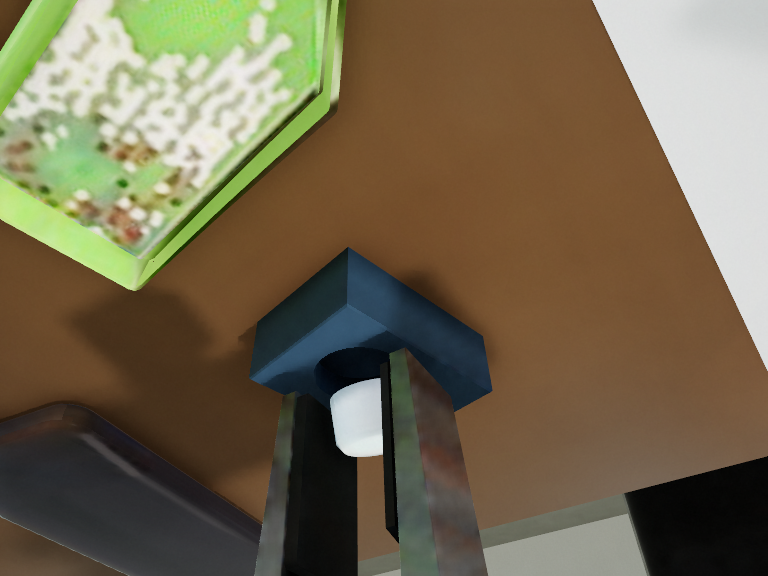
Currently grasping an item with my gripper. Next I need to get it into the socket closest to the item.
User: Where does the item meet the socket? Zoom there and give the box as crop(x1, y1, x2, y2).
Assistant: crop(250, 290, 480, 520)
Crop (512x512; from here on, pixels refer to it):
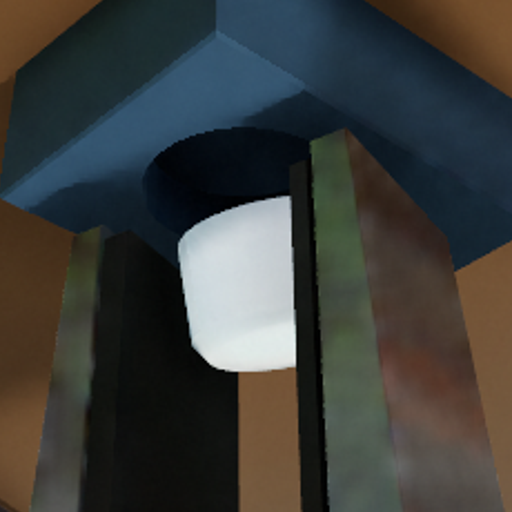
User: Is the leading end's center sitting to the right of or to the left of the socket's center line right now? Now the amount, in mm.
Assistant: 3.5 mm right
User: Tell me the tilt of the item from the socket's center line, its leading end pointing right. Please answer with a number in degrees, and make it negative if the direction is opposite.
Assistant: -9
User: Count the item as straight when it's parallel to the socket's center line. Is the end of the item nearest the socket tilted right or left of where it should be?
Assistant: left
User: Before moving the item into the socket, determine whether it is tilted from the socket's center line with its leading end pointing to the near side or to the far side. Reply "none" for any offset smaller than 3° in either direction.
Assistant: near side
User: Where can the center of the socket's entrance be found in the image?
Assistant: [243, 190]
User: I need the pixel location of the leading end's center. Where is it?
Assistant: [273, 233]
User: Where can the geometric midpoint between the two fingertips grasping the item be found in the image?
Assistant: [262, 244]
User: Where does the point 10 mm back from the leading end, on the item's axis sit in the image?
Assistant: [289, 318]
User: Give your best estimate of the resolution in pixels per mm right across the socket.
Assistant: 8.5
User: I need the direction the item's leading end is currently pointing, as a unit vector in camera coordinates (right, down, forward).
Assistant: [-0.18, -0.86, 0.48]
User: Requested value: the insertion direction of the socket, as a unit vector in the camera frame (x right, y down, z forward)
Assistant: [-0.03, -0.72, 0.69]
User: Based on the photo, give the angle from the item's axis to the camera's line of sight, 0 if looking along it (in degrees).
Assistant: 71
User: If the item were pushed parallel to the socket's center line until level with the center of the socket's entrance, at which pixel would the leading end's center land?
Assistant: [272, 188]
